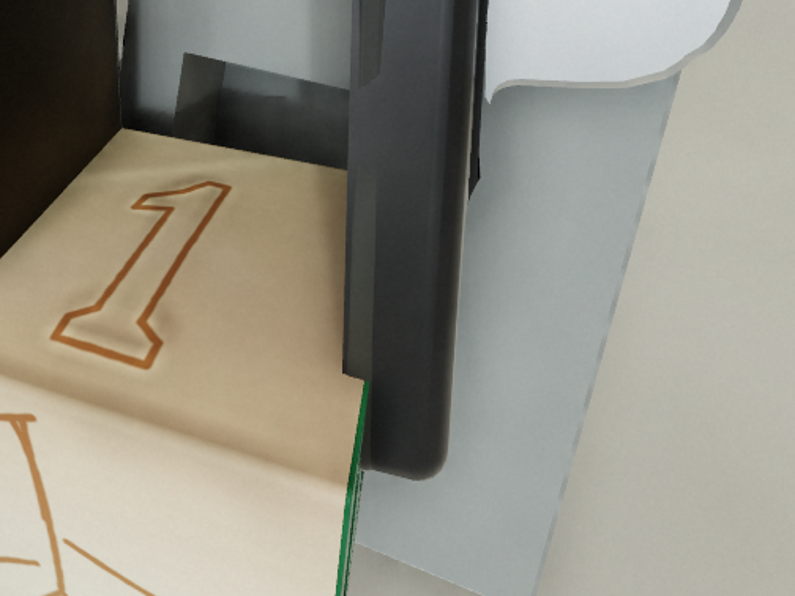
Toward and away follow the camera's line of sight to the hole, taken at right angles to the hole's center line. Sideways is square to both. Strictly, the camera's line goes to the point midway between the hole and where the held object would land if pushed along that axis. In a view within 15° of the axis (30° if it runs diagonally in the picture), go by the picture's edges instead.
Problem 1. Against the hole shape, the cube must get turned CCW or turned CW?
CW

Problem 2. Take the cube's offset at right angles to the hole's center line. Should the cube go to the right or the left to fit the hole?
It should go to the right.

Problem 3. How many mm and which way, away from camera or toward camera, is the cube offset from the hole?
5.7 mm away from the camera.

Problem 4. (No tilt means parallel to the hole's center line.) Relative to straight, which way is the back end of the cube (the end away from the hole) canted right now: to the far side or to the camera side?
Far side

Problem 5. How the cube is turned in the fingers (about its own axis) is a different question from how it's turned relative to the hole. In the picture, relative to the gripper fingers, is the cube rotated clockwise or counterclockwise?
It's rotated clockwise.

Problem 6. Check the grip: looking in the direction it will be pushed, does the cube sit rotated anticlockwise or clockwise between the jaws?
It sits rotated clockwise between the jaws.

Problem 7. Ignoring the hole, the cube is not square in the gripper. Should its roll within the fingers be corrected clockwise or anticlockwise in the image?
Anticlockwise
